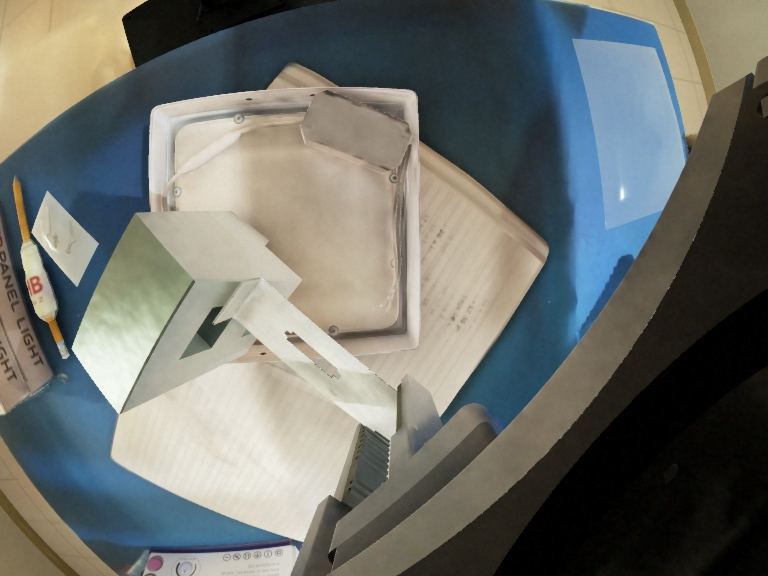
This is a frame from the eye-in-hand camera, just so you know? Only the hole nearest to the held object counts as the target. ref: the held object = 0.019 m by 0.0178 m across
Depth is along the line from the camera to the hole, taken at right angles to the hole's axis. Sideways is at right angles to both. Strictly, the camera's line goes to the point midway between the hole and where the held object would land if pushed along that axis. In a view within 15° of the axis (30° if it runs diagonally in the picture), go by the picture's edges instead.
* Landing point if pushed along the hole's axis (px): (234, 296)
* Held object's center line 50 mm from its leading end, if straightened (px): (345, 396)
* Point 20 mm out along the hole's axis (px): (250, 368)

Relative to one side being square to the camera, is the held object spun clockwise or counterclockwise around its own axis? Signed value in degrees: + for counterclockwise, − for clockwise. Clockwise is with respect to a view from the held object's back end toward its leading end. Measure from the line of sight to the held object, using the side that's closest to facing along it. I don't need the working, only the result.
21
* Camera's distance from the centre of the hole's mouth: 12.9 cm
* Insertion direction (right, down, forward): [-0.76, -0.65, 0.02]
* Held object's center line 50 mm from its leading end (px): (346, 392)
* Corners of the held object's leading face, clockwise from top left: (242, 280), (261, 276), (232, 315), (211, 323)

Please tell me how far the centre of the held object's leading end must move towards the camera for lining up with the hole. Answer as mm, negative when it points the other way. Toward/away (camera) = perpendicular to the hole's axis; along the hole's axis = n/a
-7

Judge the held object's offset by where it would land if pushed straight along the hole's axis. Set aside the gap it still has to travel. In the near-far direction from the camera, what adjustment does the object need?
Move it farther from the camera.
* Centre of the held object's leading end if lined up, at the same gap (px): (214, 332)
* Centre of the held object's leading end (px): (237, 299)
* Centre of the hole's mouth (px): (211, 330)

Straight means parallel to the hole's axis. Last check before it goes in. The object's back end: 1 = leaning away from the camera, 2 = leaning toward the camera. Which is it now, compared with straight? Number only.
1

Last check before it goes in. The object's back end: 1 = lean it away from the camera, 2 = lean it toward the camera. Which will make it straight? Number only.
2
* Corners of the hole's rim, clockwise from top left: (212, 307), (243, 303), (211, 348), (178, 360)

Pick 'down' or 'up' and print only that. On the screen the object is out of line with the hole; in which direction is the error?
up

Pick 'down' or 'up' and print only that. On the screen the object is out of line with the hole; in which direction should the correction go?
down
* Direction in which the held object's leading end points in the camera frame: [-0.76, -0.65, -0.06]
